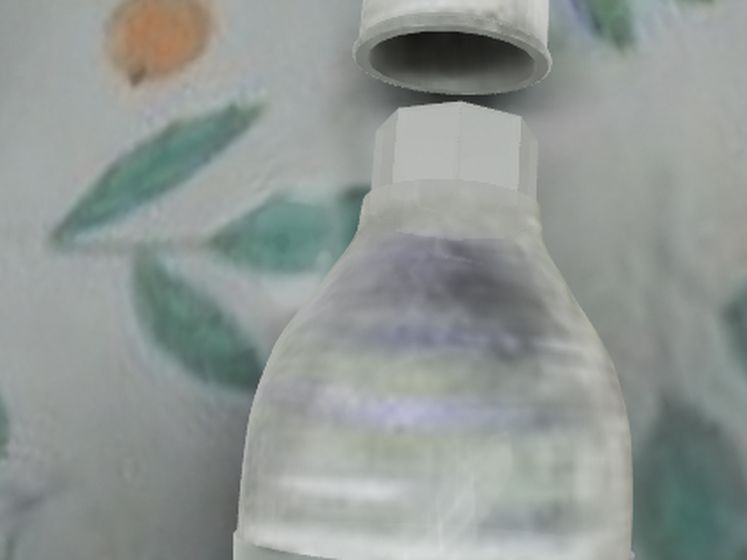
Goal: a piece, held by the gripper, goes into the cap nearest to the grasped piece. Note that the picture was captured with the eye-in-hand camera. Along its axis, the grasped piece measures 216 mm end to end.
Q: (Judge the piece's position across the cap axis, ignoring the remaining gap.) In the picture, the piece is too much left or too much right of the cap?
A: Too much right
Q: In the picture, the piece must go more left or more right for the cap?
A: More left
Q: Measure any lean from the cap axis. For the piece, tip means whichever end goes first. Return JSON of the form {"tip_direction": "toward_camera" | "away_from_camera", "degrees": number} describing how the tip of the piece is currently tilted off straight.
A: {"tip_direction": "away_from_camera", "degrees": 6}
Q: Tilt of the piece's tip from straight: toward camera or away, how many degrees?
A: Away, 6°
